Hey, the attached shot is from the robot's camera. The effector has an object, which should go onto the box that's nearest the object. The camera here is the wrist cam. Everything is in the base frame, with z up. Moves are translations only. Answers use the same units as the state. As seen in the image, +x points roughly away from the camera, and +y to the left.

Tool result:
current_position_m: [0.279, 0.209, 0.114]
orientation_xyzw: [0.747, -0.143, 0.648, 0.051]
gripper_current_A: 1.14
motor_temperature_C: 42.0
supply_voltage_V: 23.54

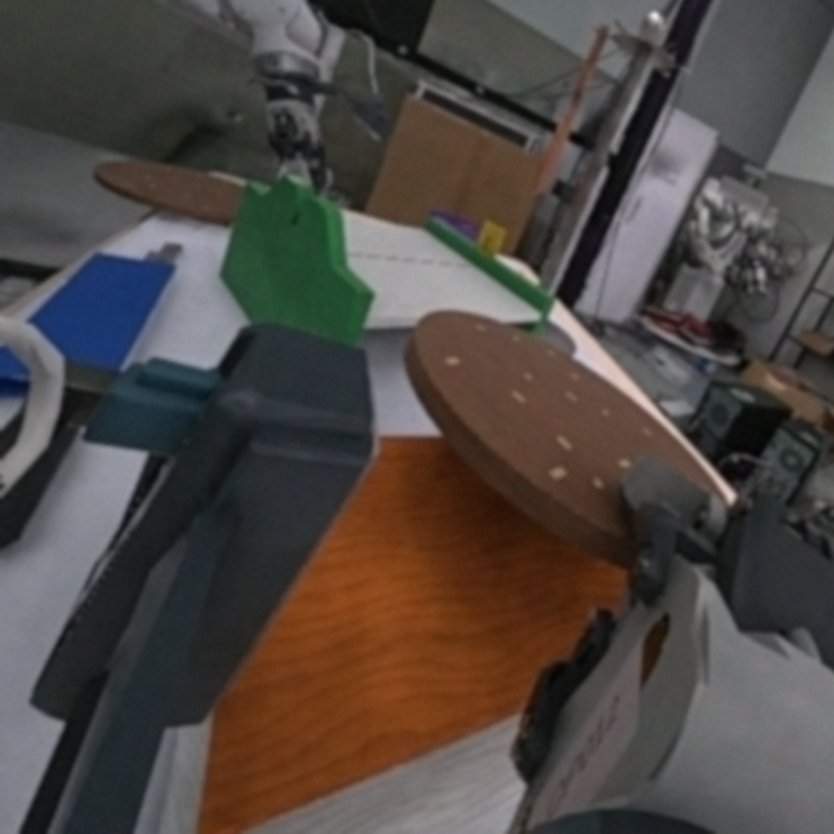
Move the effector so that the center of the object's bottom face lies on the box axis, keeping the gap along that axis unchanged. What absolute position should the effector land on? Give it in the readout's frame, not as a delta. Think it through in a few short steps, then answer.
Now at [0.279, 0.209, 0.114]
Move by [-0.026, 0.000, 0.000]
x: 0.279 - 0.026 = 0.253
y: 0.209 + 0.000 = 0.209
z: 0.114 + 0.000 = 0.114
Answer: [0.253, 0.209, 0.114]
